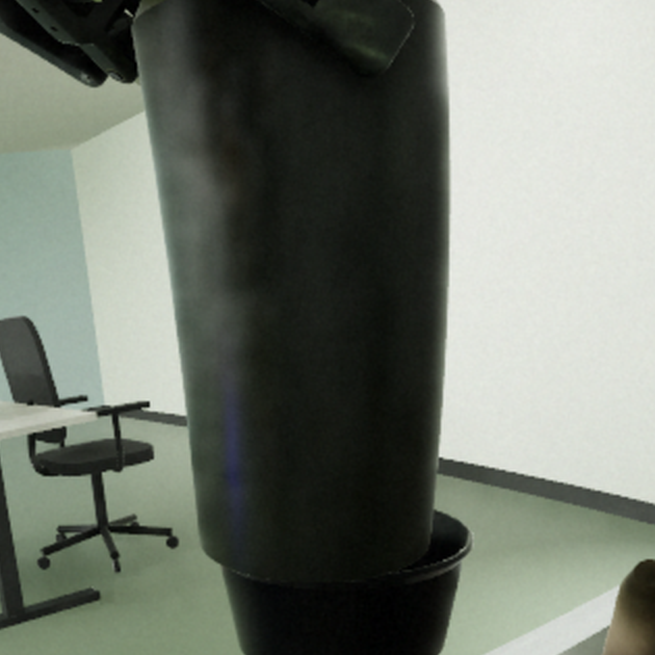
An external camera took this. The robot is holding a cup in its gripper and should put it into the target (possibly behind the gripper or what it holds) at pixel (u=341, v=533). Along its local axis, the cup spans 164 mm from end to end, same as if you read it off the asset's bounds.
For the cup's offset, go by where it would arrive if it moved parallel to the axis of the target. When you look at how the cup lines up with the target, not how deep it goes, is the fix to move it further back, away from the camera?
Yes

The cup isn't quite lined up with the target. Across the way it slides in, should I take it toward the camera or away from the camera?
away

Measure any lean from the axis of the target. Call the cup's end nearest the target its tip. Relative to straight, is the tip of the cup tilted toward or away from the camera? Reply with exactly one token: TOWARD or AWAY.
AWAY

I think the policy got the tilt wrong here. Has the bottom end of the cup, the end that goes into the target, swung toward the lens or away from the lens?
away

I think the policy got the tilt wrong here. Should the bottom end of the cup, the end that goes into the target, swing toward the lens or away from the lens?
toward

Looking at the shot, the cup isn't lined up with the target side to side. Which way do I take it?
Right

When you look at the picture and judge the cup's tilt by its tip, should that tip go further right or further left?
The tip should go further right.
